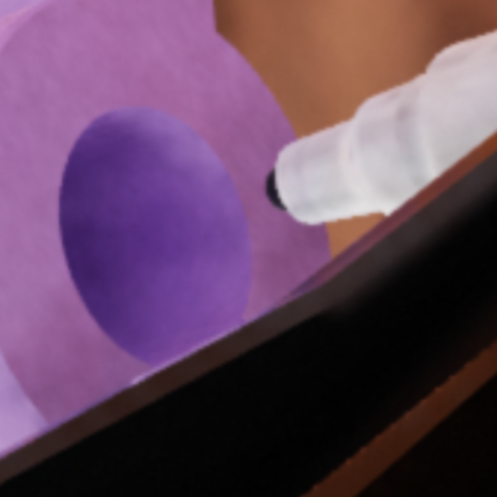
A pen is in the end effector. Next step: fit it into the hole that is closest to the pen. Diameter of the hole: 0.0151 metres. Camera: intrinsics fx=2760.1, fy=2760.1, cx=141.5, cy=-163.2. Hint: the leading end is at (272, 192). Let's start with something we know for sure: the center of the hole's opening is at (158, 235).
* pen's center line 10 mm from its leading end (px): (404, 154)
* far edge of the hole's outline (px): (243, 208)
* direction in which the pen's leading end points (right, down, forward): [-0.69, 0.29, 0.66]
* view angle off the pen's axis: 49°
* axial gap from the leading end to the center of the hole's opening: 4.7 mm
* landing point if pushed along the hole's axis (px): (214, 210)
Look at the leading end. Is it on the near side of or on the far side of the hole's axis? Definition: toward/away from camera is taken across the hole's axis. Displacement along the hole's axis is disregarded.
far side
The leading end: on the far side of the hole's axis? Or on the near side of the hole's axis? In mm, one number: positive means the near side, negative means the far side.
-5.1
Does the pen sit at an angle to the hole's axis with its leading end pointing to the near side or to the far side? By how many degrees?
0°
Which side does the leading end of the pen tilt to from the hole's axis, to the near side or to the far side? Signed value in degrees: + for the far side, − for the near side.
0
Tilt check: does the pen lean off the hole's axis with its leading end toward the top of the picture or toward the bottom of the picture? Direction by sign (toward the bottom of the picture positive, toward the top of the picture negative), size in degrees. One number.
-1
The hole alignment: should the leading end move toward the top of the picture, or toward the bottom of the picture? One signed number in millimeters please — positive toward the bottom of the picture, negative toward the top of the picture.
0.4
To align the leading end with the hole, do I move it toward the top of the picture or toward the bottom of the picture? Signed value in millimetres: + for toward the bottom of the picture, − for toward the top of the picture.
0.4
